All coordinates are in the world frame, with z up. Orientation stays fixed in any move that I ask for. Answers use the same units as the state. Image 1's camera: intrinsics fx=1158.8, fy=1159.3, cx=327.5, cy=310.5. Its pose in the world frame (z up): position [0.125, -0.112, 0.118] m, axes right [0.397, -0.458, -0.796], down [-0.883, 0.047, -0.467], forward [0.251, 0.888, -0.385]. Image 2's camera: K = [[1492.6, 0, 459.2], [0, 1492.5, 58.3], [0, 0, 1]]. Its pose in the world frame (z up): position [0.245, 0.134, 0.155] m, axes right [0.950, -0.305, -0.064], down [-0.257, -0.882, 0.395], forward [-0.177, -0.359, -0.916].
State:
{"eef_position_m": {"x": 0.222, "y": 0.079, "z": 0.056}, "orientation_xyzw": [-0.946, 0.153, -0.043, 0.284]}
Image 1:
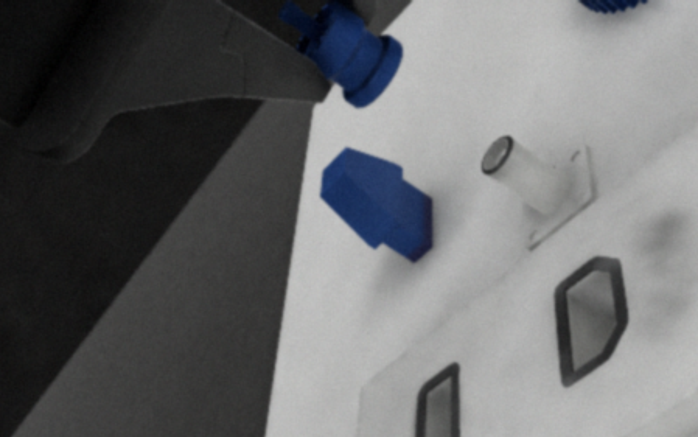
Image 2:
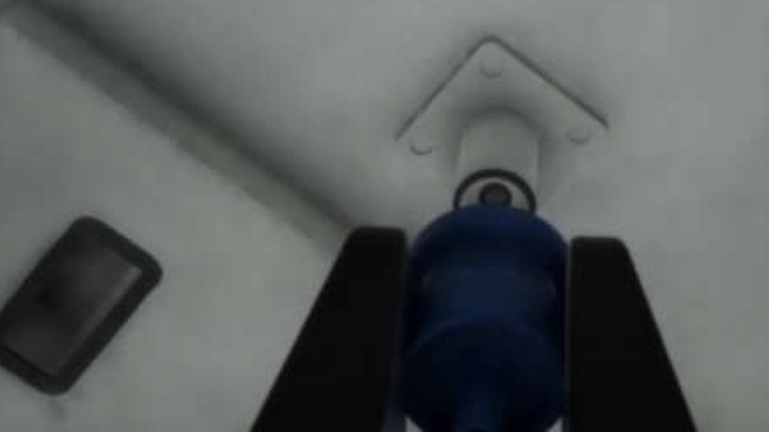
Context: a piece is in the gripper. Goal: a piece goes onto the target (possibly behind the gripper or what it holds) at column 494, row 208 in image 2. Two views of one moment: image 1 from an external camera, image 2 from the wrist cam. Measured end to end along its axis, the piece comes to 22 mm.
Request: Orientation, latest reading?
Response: [-0.946, 0.153, -0.043, 0.284]

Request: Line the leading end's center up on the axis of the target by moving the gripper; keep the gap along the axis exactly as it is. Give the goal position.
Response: {"x": 0.219, "y": 0.072, "z": 0.056}
